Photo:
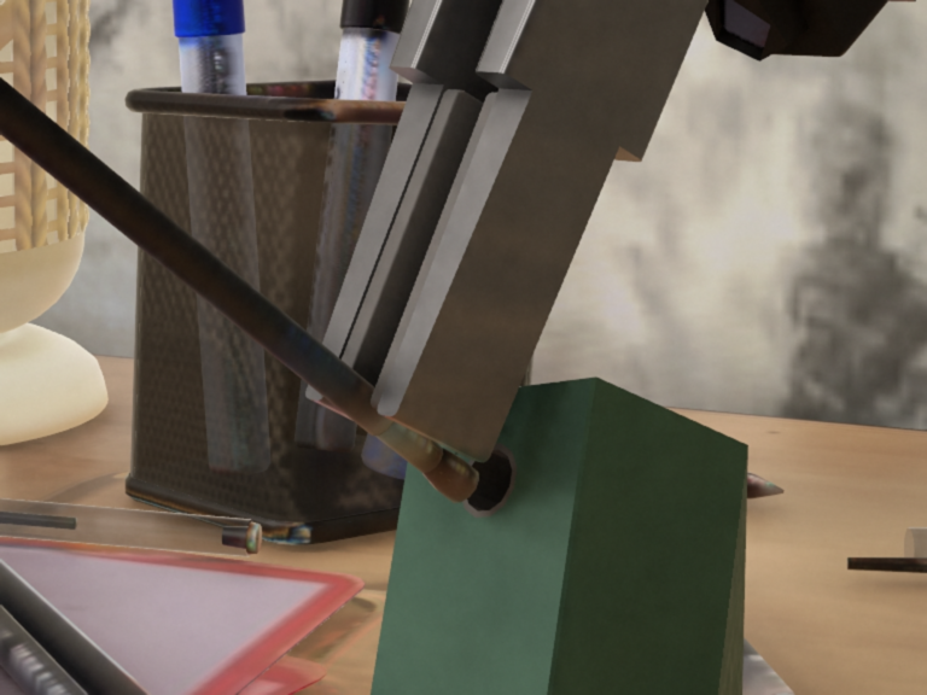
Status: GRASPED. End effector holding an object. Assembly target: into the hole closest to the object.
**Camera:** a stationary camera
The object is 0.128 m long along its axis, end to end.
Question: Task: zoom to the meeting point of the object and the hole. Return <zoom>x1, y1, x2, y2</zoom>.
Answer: <zoom>290, 340, 540, 590</zoom>
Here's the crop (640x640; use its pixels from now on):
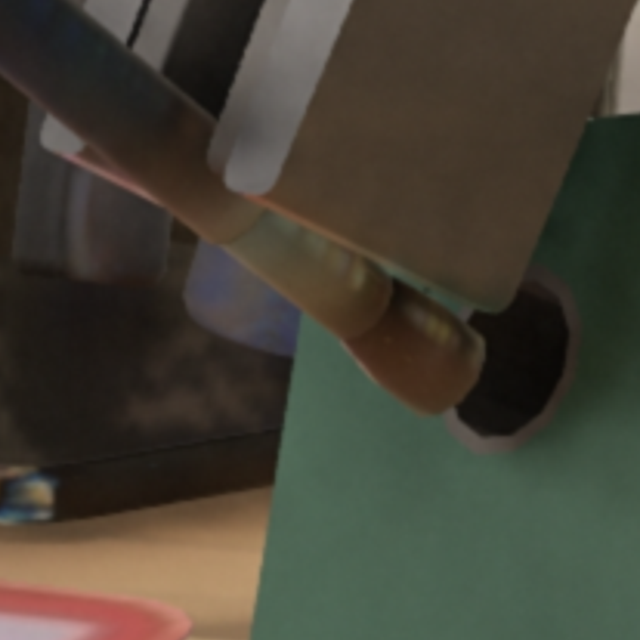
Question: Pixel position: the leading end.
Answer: [444, 372]
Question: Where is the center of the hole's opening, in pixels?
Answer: [508, 358]
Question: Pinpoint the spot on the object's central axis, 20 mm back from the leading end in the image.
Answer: [223, 191]
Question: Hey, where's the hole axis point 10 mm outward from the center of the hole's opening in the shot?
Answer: [386, 310]
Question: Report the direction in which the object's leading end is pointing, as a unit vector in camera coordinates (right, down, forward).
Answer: [0.61, 0.53, 0.59]
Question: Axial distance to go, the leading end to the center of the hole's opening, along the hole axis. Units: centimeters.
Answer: 0.40 cm
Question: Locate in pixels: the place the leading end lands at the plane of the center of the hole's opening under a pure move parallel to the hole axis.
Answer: [492, 390]
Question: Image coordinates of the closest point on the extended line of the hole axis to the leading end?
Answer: [460, 339]
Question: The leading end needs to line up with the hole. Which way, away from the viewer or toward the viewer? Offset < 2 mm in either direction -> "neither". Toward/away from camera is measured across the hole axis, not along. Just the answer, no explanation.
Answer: neither
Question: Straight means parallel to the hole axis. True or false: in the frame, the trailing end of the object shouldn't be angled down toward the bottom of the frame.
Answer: False
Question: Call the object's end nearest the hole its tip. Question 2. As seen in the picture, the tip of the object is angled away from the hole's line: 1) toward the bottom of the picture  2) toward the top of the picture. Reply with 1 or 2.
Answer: 1
